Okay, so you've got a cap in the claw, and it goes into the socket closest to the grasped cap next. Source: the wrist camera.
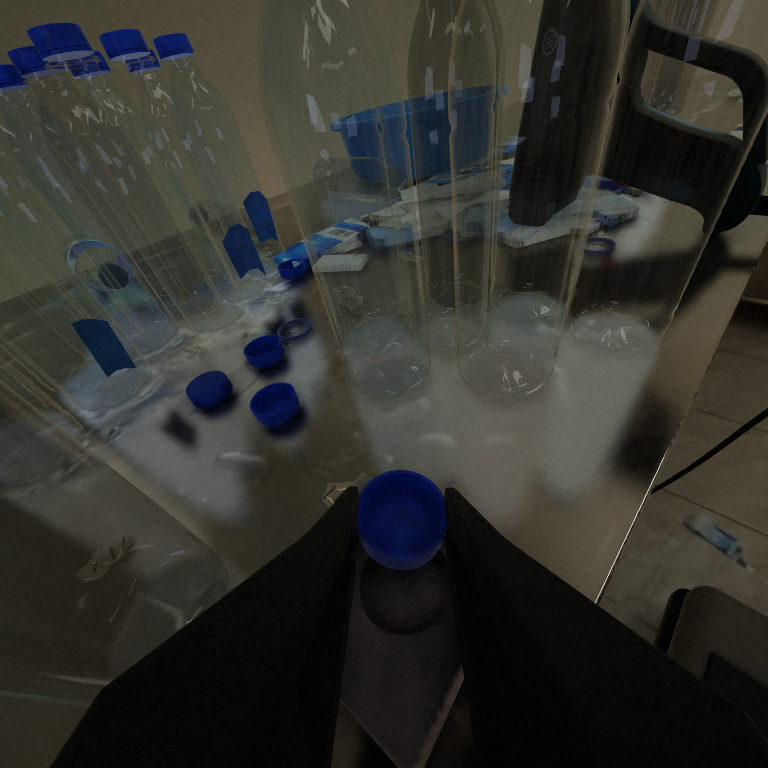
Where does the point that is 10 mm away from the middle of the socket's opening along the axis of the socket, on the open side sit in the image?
[399, 564]

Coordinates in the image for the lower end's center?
[400, 525]

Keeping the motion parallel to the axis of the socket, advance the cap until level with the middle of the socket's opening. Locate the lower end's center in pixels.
[403, 534]

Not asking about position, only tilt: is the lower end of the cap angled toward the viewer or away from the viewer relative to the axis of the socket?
Away

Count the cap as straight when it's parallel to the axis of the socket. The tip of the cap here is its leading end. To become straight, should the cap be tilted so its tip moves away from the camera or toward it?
It should be tilted so its tip moves toward the camera.

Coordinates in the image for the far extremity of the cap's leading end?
[388, 488]

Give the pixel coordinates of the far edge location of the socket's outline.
[388, 529]

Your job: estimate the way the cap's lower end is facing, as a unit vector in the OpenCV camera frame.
[0.02, 0.73, 0.68]

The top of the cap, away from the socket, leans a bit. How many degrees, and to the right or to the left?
8° to the right

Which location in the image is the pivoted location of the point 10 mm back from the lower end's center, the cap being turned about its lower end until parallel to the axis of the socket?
[396, 511]

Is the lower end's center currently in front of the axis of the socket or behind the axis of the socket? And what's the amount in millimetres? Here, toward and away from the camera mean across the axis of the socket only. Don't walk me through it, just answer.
Behind, 12.3 mm

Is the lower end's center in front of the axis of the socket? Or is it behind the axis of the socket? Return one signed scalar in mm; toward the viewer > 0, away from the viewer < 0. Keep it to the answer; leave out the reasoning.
-12.3

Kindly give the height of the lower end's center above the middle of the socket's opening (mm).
7.7 mm
